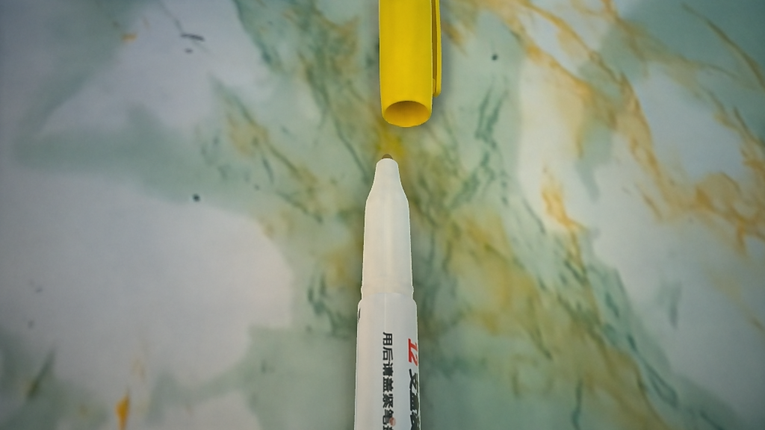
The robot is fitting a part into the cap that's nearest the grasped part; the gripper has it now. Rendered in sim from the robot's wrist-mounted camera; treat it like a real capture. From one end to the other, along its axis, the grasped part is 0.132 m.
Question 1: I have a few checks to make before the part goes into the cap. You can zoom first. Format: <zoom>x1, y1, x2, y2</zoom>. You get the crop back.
<zoom>210, 0, 530, 320</zoom>
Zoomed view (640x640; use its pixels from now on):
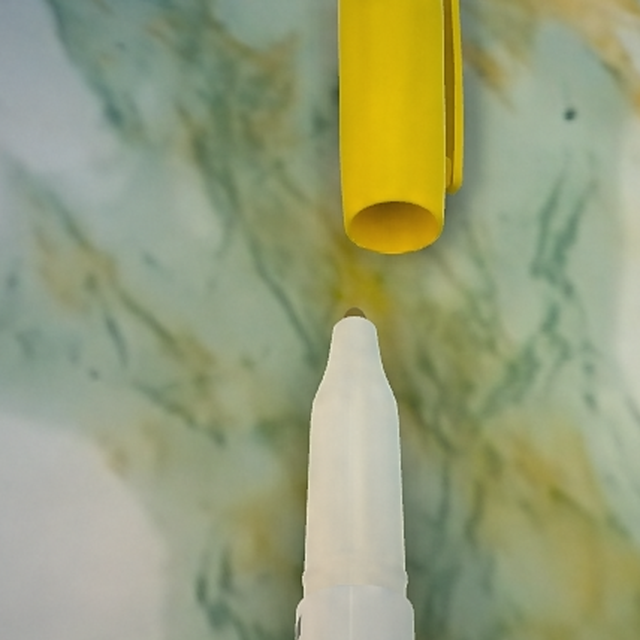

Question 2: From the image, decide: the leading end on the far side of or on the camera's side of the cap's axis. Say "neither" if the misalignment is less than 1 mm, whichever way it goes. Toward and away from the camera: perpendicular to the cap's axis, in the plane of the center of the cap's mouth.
Camera's side

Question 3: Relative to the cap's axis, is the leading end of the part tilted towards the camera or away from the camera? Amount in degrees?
7° away

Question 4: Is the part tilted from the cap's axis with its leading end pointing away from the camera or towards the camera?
Away

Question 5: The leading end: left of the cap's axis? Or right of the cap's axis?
Left

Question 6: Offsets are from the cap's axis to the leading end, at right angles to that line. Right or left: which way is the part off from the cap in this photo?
It's off to the left.

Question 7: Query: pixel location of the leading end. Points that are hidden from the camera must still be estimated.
(354,308)

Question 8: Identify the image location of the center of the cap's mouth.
(393,227)

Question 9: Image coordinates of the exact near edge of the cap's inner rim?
(394,201)

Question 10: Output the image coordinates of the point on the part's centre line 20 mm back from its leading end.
(354,483)

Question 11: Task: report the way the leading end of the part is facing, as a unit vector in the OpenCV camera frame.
[0.00, -0.83, 0.55]

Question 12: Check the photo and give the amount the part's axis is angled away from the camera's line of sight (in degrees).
52

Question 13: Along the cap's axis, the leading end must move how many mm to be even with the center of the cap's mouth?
14 mm

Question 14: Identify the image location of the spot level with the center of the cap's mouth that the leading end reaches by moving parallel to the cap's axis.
(354,189)
